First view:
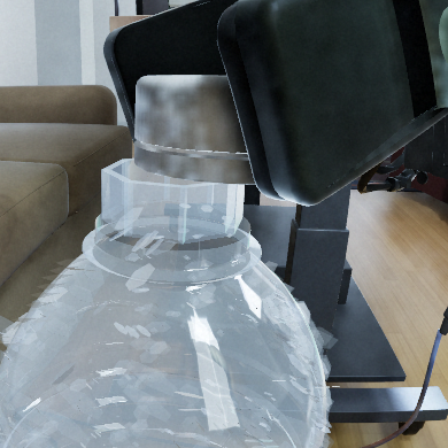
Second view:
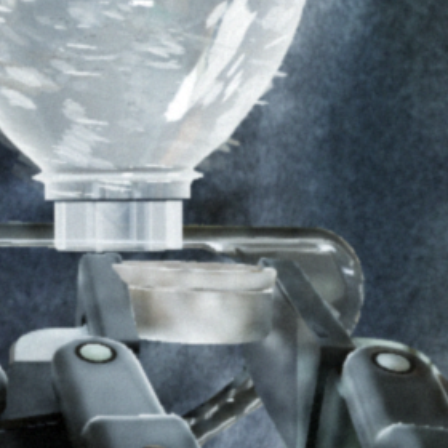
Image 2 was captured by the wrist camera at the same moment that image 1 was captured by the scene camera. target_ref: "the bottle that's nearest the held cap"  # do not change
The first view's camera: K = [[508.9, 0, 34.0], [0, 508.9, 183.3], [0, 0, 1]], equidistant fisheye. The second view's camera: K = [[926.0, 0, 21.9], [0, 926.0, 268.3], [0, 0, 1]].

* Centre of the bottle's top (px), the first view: (174, 169)
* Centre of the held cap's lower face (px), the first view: (236, 164)
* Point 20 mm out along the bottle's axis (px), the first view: (174, 40)
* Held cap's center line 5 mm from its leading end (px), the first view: (237, 127)
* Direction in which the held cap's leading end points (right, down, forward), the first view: [0.04, 0.98, 0.20]
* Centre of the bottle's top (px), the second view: (117, 247)
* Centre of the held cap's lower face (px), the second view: (191, 265)
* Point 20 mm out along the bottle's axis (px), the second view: (117, 359)
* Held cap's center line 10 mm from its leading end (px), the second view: (189, 322)
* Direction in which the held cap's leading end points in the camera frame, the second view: [0.03, -1.00, -0.06]
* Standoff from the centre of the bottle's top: 3.1 mm
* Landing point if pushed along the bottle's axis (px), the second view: (191, 247)
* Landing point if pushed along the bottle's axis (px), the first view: (235, 186)
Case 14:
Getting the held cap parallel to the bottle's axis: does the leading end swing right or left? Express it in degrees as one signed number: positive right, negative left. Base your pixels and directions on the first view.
-0.6
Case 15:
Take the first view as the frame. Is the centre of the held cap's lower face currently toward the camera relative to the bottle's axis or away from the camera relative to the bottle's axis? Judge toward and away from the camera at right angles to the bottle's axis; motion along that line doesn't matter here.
Toward
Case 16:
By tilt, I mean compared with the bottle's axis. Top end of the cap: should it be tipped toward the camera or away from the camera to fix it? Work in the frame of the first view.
toward
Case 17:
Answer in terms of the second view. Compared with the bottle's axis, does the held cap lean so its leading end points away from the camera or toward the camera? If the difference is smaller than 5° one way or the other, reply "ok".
ok
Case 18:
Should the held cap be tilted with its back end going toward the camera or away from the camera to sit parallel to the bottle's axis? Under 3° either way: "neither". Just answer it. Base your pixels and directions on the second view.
neither
